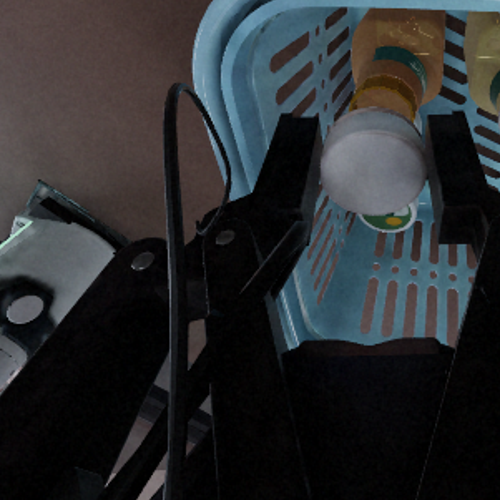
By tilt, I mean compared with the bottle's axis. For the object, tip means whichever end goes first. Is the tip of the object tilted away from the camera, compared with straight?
Yes

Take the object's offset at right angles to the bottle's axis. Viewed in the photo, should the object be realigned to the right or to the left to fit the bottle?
Left

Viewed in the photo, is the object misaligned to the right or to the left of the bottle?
Right

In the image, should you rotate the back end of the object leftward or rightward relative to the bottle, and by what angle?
Leftward, 8.8°

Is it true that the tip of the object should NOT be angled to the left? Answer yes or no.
yes

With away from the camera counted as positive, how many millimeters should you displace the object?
6 mm

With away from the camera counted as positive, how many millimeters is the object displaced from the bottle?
-6 mm

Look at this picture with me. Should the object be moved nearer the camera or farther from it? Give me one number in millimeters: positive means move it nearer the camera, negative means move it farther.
-6 mm
